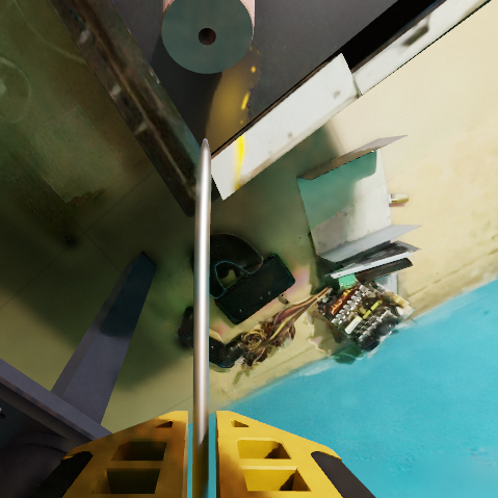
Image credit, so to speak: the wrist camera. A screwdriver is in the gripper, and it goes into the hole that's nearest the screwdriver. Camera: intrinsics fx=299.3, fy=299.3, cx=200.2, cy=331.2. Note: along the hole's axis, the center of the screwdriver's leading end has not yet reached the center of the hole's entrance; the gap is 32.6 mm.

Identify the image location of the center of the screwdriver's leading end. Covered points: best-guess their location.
(205, 140)
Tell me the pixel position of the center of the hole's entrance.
(207, 36)
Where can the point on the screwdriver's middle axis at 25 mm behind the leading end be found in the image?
(204, 212)
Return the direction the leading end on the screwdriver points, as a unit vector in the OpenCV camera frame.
[0.01, -1.00, 0.10]
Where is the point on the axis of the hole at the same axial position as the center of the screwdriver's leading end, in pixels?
(205, 139)
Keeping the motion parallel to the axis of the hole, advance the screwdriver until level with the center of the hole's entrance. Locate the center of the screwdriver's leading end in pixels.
(206, 37)
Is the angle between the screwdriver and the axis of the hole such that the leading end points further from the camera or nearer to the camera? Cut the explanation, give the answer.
further
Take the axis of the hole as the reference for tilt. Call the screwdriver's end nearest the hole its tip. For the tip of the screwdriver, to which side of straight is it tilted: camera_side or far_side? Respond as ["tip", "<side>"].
["tip", "far_side"]
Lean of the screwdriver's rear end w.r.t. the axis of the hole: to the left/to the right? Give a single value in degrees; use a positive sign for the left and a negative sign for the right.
0
